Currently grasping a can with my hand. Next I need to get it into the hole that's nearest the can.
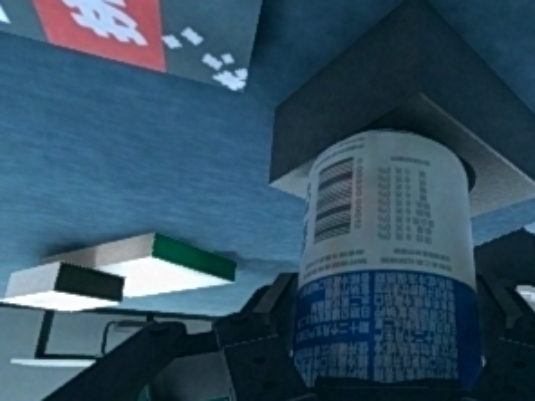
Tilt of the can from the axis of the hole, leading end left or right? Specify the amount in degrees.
1° right
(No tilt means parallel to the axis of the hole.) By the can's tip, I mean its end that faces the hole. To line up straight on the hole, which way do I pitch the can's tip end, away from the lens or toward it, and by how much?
Toward the lens, 6°
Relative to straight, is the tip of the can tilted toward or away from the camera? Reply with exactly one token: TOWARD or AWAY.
AWAY
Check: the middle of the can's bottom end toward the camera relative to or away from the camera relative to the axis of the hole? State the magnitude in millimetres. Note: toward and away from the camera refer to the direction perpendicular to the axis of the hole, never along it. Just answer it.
26.3 mm toward
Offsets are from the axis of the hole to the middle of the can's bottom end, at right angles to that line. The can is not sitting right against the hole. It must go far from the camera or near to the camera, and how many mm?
Far from the camera, by 26.3 mm.
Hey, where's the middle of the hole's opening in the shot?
(404, 185)
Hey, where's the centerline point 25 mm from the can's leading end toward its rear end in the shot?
(386, 220)
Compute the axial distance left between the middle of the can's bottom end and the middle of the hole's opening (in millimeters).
5.1
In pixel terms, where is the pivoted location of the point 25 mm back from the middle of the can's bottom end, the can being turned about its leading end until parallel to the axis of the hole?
(387, 223)
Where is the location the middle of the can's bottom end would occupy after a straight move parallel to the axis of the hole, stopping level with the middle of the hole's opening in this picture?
(386, 156)
